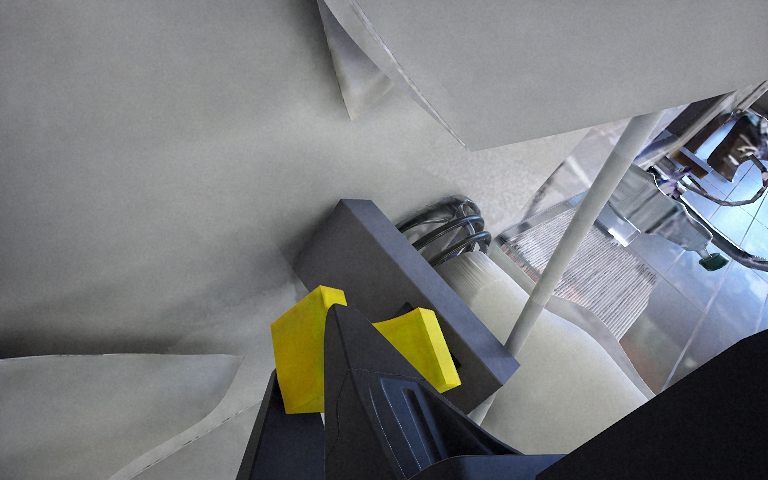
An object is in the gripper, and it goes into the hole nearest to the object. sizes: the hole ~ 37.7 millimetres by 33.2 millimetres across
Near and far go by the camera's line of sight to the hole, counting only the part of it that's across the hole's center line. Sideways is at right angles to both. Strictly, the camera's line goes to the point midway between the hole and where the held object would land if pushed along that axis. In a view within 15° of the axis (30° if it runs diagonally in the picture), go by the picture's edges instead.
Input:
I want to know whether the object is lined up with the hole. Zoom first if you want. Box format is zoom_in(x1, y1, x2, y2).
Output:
zoom_in(240, 80, 640, 480)
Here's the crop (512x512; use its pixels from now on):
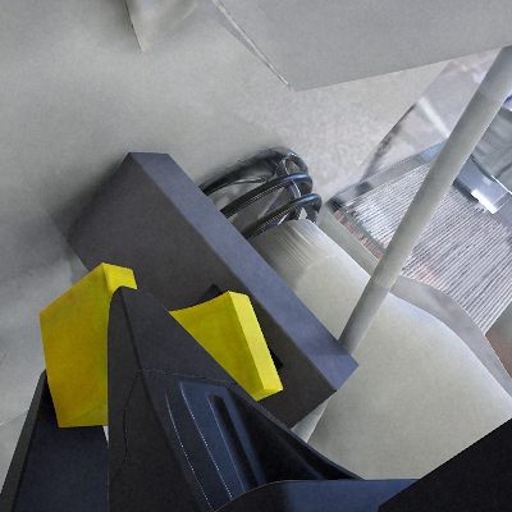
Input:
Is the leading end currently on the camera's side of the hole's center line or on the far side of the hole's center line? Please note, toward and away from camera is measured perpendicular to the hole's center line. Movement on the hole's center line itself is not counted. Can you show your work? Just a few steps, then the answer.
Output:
Leading end at (231, 357), hole at (218, 349)
Gap along the axis ≈ 14.1 mm
Pushed straight in, it lands at (250, 345)
Its miss has a component of 29.3 px towards the camera
Scale that way ≈ 2.38 px/mm
Offset = 29.3 / 2.38 = 12.3 mm
So: Camera's side
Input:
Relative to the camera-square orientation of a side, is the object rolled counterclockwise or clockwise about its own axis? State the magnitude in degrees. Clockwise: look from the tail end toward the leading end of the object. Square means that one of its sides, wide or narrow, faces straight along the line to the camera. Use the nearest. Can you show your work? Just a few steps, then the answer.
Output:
Across its leading end, its midline runs from (216, 313) to (248, 407)
Square to the camera, that would run from (234, 307) to (228, 410)
So it's rolled about 28° counterclockwise
So: Counterclockwise, 28°
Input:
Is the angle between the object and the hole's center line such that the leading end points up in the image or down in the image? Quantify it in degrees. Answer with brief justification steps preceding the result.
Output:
Leading end at (231, 357)
50 mm back along its center line: (114, 348)
If it were straight, that would be at (137, 417)
The difference has a component of 72.5 px up in the image
At about 4.03 px/mm, that's 72.5 / 4.03 = 18.0 mm
Its tail end leans asin(18.0 / 50) = 21° that way, so its leading end points down in the image
So: Down, 21°
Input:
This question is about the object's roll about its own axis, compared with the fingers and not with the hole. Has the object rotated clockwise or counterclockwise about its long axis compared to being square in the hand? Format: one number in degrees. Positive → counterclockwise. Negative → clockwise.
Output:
-10
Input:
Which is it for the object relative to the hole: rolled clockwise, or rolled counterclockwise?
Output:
Clockwise
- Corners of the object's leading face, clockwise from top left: (187, 331), (247, 292), (284, 388), (215, 424)
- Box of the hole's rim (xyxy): [162, 280, 283, 418]
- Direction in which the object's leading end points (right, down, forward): [0.68, 0.25, 0.69]
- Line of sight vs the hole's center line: 34°
